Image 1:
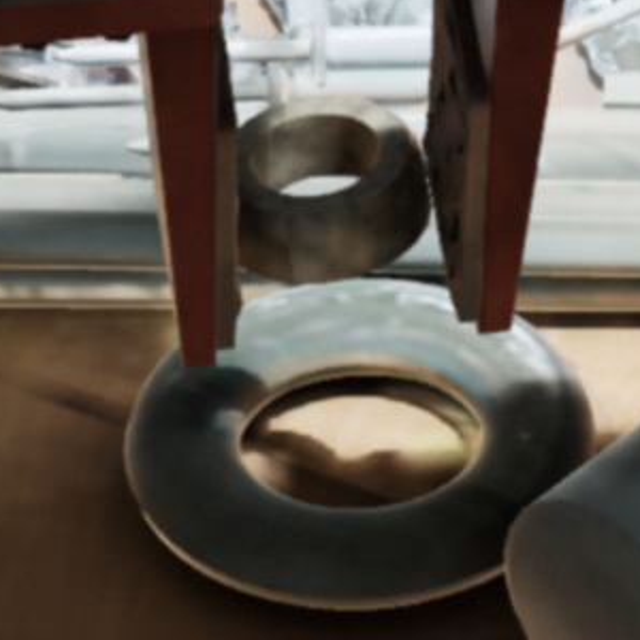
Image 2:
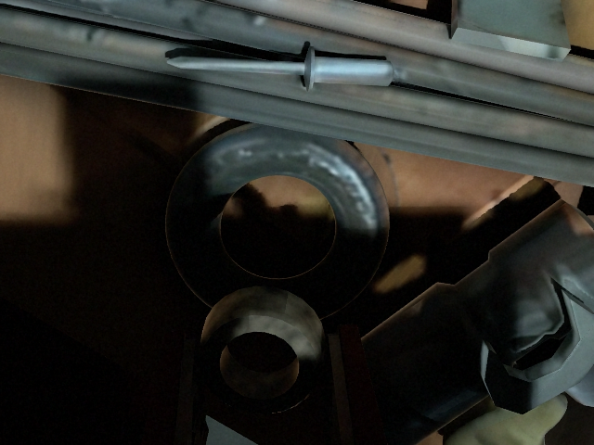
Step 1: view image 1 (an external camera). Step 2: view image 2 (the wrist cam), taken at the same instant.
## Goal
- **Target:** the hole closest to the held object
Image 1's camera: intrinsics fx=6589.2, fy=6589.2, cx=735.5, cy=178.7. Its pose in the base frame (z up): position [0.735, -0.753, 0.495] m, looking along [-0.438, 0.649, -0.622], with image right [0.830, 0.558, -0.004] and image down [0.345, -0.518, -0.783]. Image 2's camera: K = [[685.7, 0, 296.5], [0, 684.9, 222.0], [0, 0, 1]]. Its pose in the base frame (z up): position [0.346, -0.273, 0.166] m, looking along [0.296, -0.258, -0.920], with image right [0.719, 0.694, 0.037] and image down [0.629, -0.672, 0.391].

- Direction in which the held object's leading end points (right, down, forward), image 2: [0.05, -0.37, 0.93]
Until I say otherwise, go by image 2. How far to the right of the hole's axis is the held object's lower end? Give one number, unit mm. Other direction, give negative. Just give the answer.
-3
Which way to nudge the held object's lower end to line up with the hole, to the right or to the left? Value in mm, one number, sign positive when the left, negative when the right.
-3
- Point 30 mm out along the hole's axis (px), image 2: (280, 303)
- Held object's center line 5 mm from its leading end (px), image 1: (319, 179)
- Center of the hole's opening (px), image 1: (359, 408)
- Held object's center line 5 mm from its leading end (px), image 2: (261, 355)
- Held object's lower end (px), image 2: (263, 340)
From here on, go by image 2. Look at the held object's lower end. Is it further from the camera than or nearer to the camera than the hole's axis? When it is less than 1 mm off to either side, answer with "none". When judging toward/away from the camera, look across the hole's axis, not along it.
Further
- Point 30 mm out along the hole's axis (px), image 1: (348, 195)
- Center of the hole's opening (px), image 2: (278, 237)
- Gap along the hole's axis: 33 mm
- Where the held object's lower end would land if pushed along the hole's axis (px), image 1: (337, 448)
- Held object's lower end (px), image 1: (325, 215)
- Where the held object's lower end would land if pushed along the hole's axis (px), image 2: (264, 262)
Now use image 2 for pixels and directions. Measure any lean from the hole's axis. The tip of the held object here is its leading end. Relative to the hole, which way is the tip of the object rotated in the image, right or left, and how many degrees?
Right, 5 degrees
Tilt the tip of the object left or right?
Left
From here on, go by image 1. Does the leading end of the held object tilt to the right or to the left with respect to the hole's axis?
Right
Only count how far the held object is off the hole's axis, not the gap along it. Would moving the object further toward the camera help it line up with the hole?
No
